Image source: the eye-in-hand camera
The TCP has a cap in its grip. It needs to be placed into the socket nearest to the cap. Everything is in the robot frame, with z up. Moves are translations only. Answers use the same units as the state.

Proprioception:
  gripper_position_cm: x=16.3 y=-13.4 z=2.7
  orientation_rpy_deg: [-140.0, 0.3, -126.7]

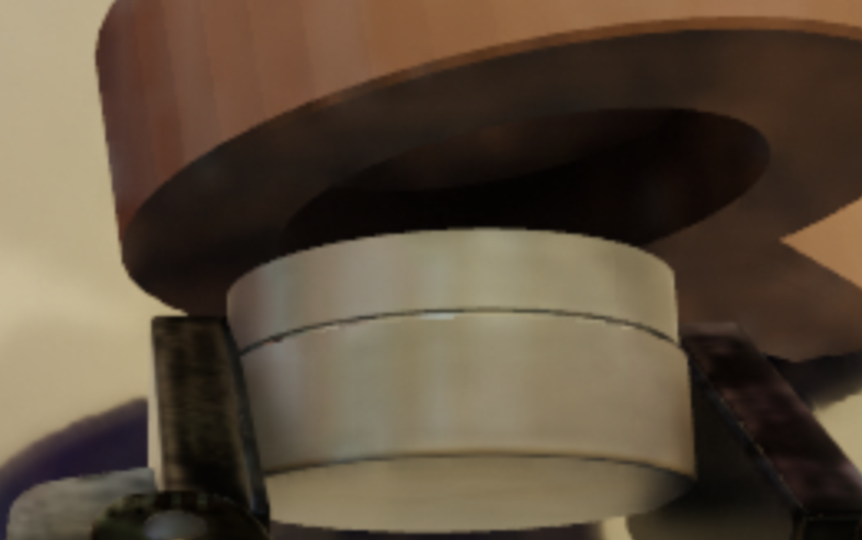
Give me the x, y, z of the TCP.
x=16.3 y=-13.4 z=2.7
